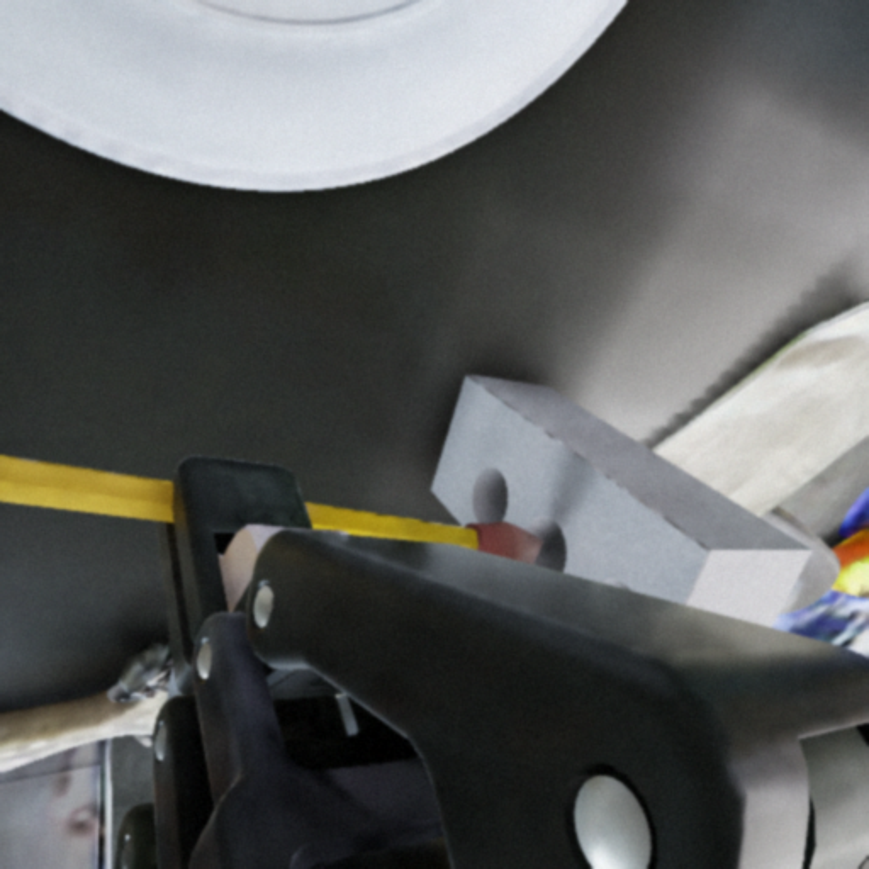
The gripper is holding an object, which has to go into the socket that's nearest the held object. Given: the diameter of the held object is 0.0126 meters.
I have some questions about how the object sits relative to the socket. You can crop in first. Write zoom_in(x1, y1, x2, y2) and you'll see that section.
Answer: zoom_in(380, 420, 650, 690)
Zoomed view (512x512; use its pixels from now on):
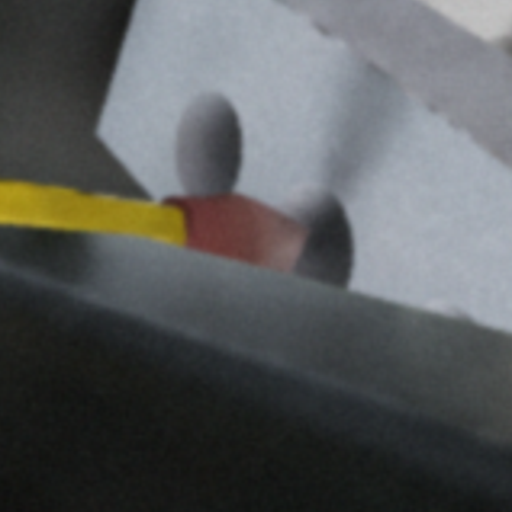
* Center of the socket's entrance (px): (308, 249)
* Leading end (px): (296, 251)
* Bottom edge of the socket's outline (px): (310, 317)
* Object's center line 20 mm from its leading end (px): (177, 235)
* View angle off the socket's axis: 51°
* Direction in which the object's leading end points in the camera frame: [0.82, 0.20, 0.54]
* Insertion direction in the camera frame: [0.87, 0.09, 0.49]
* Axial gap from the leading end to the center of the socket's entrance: 2.4 mm
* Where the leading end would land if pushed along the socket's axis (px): (310, 251)
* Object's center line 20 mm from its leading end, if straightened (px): (168, 251)
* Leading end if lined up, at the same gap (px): (294, 249)

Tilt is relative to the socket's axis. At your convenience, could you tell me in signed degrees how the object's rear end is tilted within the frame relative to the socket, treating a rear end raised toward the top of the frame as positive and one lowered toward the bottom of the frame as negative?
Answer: +6°

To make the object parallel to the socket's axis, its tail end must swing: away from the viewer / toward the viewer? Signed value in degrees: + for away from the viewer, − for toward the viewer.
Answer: 5

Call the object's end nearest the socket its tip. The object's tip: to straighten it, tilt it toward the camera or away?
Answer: Toward, by 5°.
